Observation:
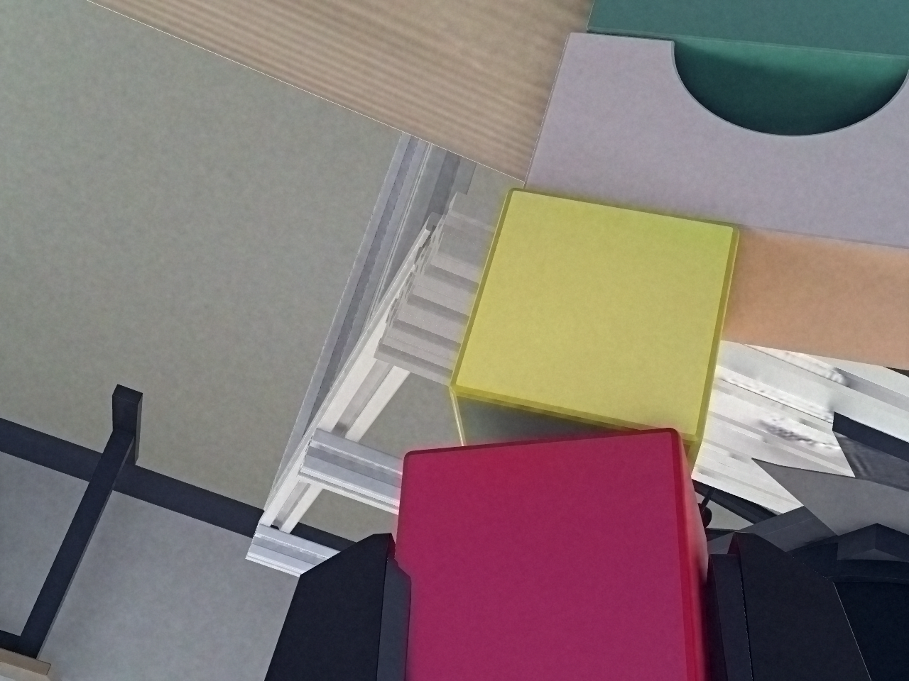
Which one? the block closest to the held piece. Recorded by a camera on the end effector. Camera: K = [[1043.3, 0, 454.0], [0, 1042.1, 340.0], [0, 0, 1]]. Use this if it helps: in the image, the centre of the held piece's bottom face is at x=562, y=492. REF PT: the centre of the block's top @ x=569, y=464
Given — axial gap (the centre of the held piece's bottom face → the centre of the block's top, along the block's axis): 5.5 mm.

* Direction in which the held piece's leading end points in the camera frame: [0.06, -0.83, 0.55]
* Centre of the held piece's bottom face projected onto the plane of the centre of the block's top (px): x=572, y=450

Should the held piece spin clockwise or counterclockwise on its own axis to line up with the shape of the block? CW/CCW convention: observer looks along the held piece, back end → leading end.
Clockwise

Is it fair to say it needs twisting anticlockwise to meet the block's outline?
No

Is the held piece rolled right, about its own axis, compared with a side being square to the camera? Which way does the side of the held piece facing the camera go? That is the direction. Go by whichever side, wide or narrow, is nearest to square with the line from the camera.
No

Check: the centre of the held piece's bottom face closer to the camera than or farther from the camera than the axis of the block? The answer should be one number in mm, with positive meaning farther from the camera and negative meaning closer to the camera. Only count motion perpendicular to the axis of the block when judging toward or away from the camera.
-4.9

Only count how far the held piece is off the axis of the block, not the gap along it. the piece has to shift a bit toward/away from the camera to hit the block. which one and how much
away, 4.9 mm
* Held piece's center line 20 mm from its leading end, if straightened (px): x=523, y=660
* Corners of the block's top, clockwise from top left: x=444, y=389, x=703, y=443, x=676, y=528, x=465, y=480

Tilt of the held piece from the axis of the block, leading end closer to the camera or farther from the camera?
Farther

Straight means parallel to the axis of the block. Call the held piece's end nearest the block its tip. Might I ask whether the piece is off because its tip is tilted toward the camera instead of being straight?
No
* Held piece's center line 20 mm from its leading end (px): x=562, y=662

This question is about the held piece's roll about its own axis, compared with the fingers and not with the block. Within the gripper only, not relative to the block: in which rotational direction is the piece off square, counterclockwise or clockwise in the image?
Counterclockwise

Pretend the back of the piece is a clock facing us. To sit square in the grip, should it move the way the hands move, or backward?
It should move the way the hands move, 12°.
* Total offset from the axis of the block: 4.9 mm
